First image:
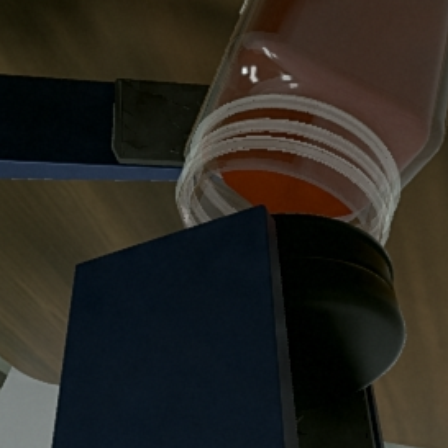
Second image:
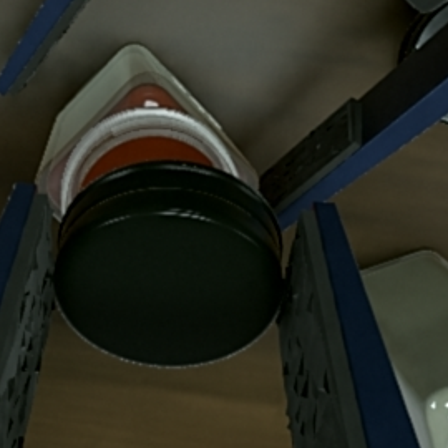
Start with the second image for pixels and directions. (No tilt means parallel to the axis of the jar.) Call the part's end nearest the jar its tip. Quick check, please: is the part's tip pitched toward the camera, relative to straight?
Yes
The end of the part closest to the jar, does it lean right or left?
It leans right.
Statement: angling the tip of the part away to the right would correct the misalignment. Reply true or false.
false
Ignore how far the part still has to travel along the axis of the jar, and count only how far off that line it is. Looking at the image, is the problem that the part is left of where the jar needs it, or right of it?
It's right of it.
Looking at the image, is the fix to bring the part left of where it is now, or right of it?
The fix is to bring it left.
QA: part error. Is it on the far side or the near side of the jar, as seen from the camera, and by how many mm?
Far side, 3 mm
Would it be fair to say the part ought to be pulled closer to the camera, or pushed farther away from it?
pulled
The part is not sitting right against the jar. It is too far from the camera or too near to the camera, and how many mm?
Too far from the camera, by 3 mm.
